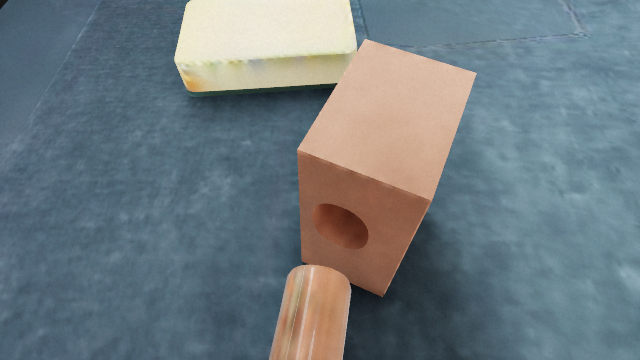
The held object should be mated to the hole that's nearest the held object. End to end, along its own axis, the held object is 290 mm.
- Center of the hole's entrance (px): (339, 227)
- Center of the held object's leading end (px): (319, 282)
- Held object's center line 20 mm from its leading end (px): (308, 344)
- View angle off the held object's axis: 67 degrees
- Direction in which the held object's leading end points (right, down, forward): [0.17, -0.78, 0.60]
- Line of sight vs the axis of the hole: 64 degrees
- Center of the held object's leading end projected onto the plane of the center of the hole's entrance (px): (347, 224)
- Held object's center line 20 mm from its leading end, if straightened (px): (292, 340)
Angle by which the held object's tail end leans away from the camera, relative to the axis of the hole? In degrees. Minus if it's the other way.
-6
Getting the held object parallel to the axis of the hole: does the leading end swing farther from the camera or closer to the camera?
Closer
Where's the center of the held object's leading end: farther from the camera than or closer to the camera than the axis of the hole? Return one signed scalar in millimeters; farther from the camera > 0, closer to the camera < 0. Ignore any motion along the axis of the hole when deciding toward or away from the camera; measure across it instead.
-5
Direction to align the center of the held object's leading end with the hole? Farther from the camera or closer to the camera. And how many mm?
Farther, 5 mm
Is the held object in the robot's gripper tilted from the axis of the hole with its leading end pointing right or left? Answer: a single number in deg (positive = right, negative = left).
-14
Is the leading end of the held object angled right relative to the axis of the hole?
No
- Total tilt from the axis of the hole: 15 degrees
